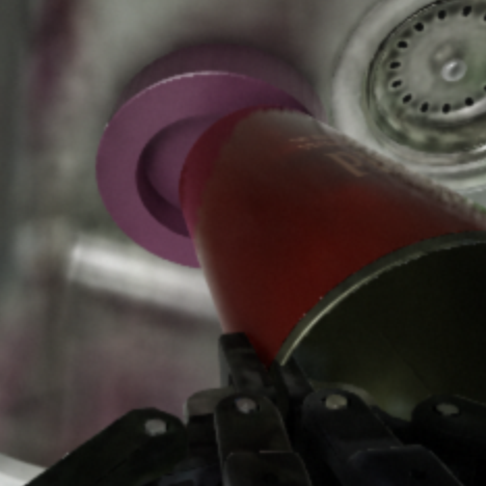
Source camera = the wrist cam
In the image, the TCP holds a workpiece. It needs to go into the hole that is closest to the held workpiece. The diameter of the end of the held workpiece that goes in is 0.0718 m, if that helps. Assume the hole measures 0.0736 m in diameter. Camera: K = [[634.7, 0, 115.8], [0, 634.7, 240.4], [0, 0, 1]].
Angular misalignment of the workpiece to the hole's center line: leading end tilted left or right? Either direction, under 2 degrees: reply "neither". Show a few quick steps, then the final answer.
Leading end at (255, 181)
50 mm back along its center line: (298, 231)
If it were straight, that would be at (252, 255)
The difference has a component of 42.3 px right
At about 2.77 px/mm, that's 42.3 / 2.77 = 15.3 mm
Its tail end leans asin(15.3 / 50) = 18° that way, so its leading end points left
Answer: left

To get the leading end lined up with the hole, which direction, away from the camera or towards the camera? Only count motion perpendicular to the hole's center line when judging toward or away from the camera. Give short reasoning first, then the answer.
Leading end at (255, 181), hole at (210, 182)
Gap along the axis ≈ 21.0 mm
Pushed straight in, it lands at (256, 155)
Its miss has a component of 30.2 px towards the camera
Scale that way ≈ 1.79 px/mm
Offset = 30.2 / 1.79 = 16.9 mm
Answer: away

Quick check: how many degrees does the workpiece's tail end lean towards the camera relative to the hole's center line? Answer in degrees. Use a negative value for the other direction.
13

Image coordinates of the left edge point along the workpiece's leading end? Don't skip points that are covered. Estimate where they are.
(178, 184)

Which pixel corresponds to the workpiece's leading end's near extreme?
(258, 103)

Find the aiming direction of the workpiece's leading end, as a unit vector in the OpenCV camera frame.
[-0.12, -0.45, 0.88]

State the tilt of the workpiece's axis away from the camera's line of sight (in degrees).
29

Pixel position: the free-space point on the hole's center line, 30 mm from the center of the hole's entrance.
(205, 220)

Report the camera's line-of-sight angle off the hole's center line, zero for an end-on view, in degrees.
34

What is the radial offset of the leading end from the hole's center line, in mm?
26.3
